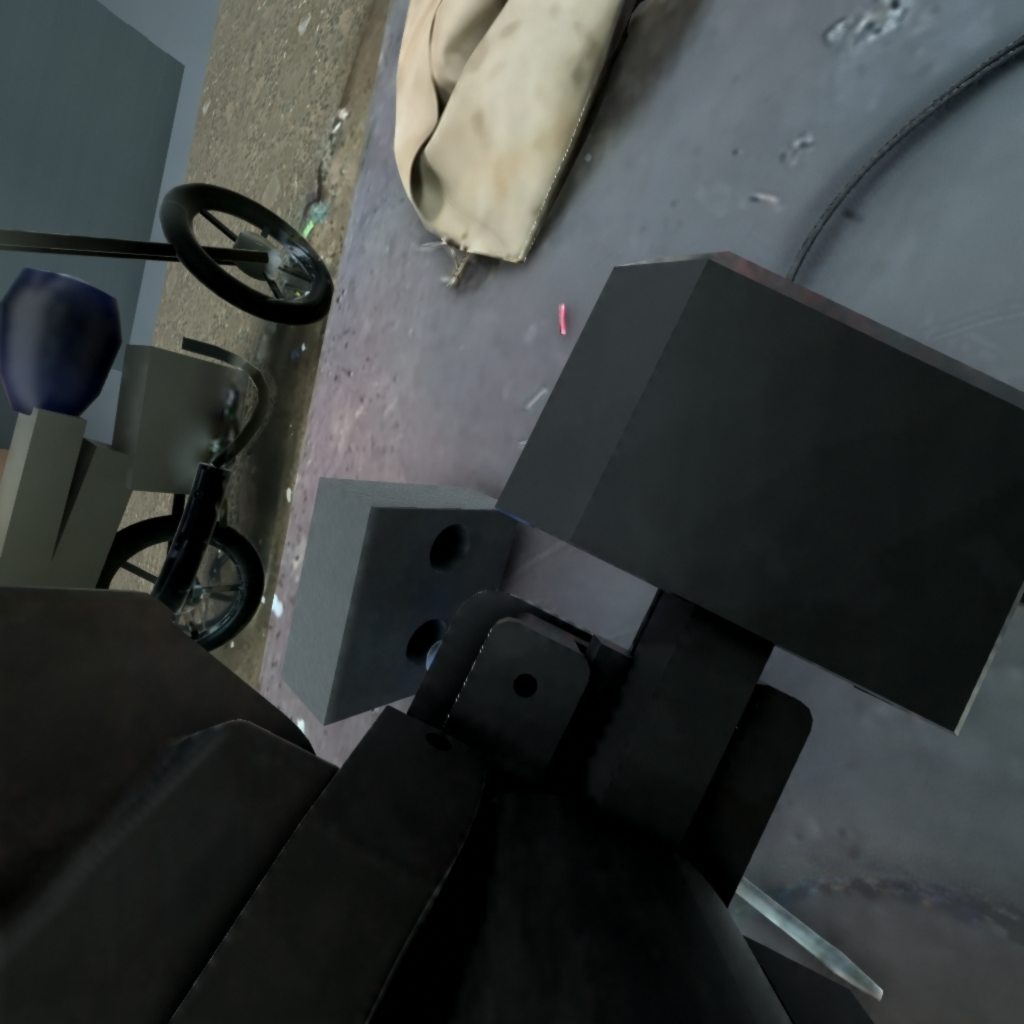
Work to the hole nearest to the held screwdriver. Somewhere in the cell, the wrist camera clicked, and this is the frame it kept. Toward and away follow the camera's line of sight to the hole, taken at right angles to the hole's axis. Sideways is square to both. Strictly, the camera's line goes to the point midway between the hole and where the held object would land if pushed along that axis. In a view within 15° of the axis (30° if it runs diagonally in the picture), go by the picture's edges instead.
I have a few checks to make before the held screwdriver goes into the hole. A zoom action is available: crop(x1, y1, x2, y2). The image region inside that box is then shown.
crop(360, 600, 460, 700)
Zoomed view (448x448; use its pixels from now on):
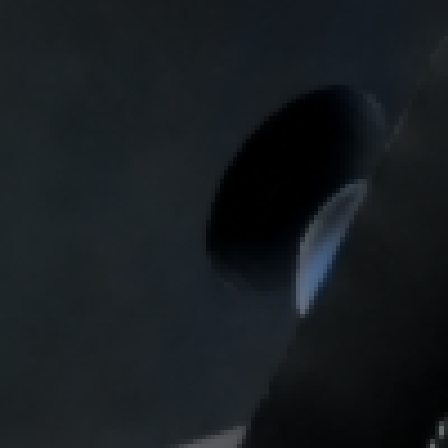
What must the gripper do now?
Swing the held screwdriver's tail end 5° toward the camera, pivoting on its leading end. Then guide it straight in.
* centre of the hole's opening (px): (300, 189)
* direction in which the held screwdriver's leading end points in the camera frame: [-0.75, -0.39, 0.53]
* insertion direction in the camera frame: [-0.73, -0.33, 0.60]
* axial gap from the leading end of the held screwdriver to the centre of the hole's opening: 5 mm
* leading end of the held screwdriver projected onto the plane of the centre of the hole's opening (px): (296, 195)
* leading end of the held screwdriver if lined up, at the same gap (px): (341, 221)
